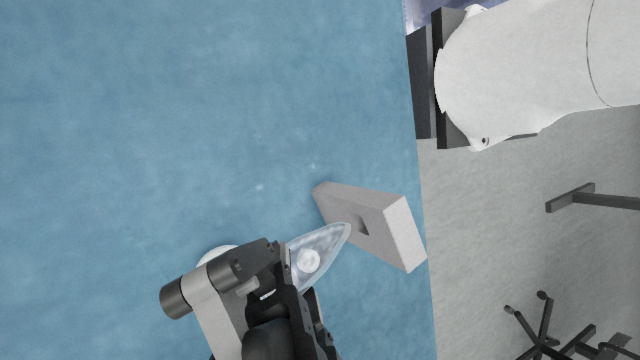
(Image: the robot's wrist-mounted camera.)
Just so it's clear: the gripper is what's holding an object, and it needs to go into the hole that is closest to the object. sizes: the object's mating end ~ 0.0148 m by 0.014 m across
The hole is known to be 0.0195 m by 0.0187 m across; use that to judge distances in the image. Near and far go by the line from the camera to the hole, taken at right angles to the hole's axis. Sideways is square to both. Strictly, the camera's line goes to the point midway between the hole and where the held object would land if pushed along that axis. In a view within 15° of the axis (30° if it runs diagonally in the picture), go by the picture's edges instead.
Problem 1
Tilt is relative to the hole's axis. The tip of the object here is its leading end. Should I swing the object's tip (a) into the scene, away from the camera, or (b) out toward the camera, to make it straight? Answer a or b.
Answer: b
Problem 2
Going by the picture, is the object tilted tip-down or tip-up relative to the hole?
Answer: tip-up
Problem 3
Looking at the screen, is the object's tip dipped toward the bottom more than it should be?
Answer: No
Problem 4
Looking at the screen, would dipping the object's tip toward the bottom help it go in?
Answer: Yes
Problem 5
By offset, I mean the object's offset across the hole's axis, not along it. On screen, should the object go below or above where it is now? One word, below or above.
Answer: below
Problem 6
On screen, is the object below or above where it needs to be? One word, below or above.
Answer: above
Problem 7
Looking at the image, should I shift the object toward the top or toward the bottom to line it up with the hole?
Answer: Shift it toward the bottom of the image.
